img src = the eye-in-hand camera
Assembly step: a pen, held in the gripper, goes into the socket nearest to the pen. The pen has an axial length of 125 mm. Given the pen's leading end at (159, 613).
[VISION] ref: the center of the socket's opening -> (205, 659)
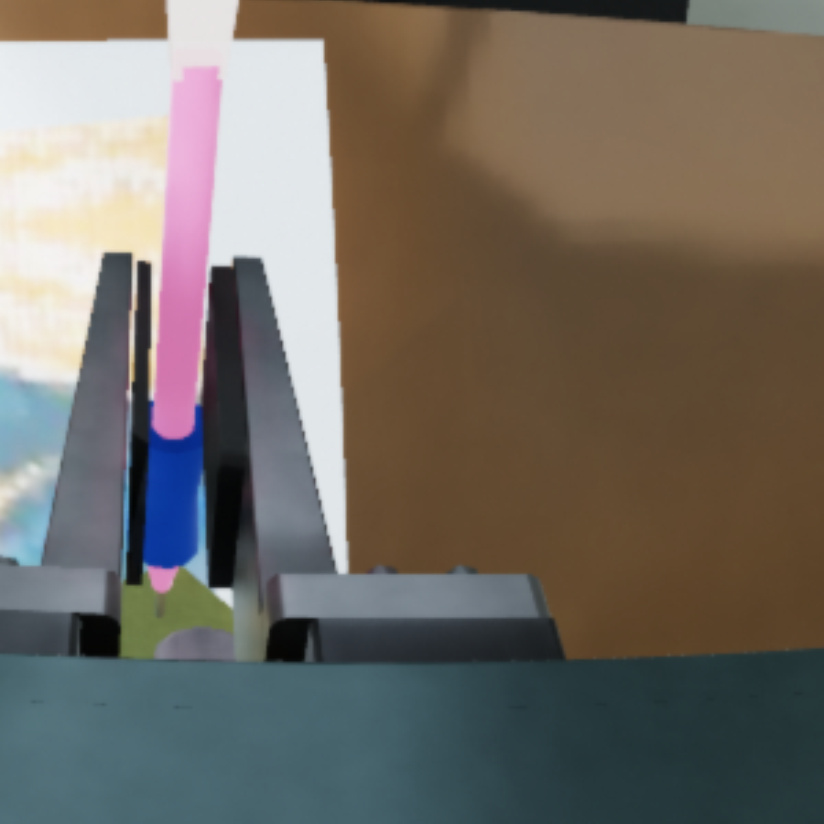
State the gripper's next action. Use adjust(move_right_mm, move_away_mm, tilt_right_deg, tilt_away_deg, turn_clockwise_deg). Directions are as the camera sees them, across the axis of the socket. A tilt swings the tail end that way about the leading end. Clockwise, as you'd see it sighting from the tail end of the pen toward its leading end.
adjust(8.5, 4.2, -1, 13, 0)
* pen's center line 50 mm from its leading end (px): (174, 404)
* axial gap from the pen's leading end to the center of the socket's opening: 13.4 mm
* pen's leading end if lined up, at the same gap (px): (210, 601)
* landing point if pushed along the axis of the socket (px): (155, 671)
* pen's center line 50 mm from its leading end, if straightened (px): (175, 357)
